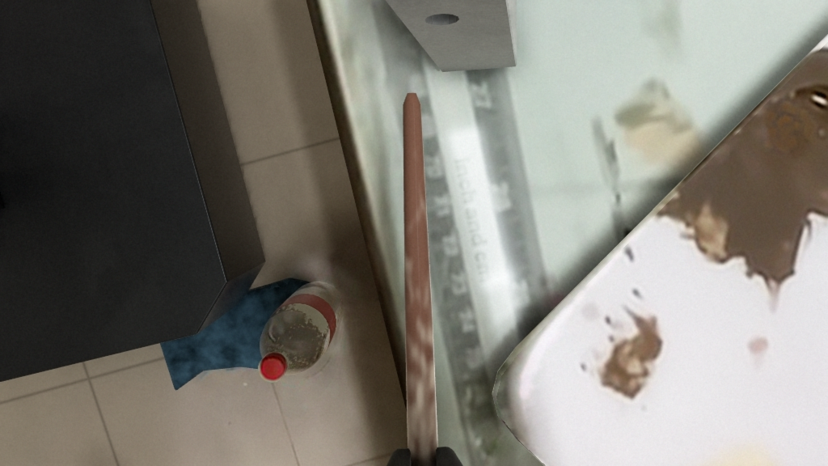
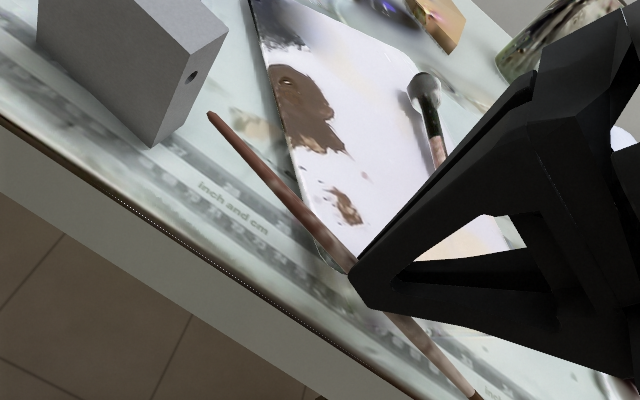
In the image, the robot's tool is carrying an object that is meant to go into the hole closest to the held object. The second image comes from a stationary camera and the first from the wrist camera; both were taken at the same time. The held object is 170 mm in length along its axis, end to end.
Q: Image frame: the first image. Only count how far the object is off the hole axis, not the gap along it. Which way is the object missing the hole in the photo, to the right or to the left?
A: It's missing it to the left.

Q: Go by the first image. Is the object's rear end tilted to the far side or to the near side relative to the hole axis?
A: Far side

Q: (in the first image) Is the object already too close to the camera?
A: No

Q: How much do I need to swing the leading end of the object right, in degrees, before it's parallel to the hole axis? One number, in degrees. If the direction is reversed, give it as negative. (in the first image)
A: 0
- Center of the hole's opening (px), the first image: (441, 19)
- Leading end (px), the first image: (411, 93)
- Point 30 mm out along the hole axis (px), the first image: (445, 195)
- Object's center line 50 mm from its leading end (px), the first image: (420, 363)
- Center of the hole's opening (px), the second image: (191, 77)
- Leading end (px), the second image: (208, 112)
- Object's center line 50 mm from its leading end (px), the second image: (316, 227)
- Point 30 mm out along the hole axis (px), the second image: (259, 143)
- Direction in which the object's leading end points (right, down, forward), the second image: [-0.67, -0.73, -0.12]
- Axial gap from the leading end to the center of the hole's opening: 12.0 mm
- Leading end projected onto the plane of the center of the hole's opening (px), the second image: (179, 85)
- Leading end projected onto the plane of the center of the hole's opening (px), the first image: (409, 22)

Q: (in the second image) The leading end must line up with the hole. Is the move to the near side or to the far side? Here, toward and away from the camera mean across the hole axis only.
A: Far side

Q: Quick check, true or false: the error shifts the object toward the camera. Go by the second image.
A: True

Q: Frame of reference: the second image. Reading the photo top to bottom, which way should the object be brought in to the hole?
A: Toward the top
